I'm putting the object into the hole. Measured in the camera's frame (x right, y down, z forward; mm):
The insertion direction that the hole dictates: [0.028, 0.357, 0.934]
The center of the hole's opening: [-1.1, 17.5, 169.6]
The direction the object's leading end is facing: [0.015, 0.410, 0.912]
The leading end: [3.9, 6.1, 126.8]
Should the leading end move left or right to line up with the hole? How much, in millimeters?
6 mm left
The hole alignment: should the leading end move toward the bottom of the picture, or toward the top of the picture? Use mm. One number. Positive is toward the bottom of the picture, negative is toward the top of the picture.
-5
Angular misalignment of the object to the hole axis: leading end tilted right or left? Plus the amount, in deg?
1° left
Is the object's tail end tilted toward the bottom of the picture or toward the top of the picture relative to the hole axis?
Up
